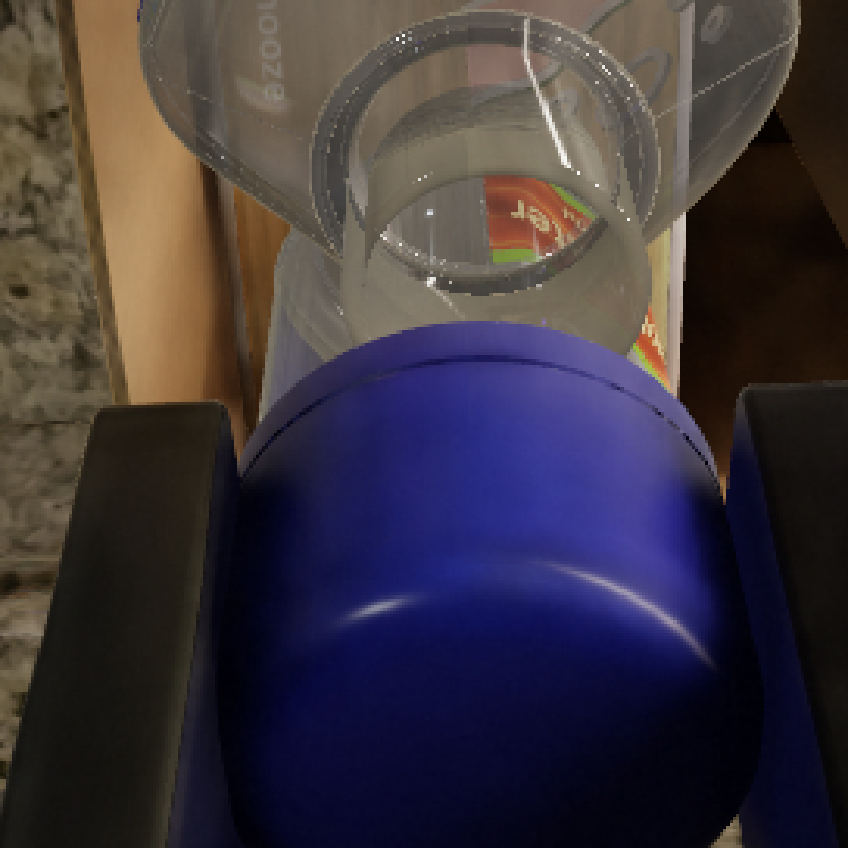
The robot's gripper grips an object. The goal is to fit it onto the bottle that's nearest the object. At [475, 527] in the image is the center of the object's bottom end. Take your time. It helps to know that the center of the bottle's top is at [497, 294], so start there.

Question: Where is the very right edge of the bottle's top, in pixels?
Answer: [653, 279]

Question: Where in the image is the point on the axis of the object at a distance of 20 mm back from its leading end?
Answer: [483, 763]

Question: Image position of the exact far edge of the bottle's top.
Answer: [506, 420]

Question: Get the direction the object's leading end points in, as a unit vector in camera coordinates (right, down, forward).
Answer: [0.02, -0.41, 0.91]

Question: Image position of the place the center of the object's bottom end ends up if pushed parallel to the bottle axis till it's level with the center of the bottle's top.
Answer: [458, 256]

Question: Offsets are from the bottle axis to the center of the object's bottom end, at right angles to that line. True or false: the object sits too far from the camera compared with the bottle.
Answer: False

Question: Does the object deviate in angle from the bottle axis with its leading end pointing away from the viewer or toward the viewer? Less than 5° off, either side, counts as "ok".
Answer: ok
